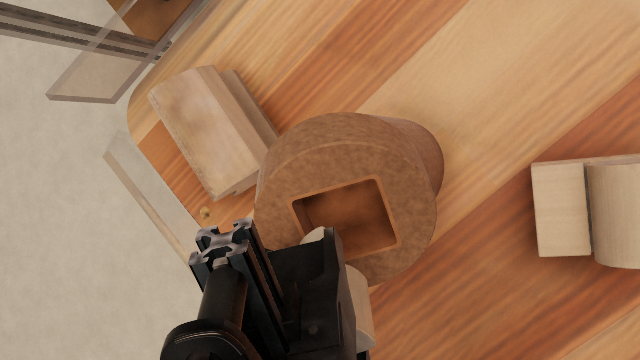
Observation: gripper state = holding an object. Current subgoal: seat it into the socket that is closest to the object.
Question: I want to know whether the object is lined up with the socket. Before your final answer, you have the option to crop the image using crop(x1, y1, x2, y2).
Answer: crop(160, 40, 480, 360)
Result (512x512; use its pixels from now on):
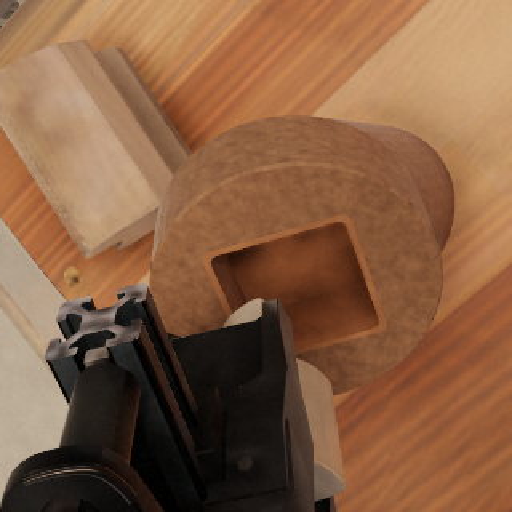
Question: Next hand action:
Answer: Turn the object 14° clockwise, as seen from its rear end. Shift the object 11 mm right and 7 mm toward the camera. Then guide it straight in.
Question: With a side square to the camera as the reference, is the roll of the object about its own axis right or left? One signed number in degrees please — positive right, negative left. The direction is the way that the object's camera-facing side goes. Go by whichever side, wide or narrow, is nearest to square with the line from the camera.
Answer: -33
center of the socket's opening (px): (296, 293)
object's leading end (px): (239, 370)
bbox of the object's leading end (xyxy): [142, 291, 334, 441]
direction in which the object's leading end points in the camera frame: [-0.02, -0.51, 0.86]
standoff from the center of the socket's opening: 12 mm
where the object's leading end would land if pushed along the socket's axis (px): (238, 328)
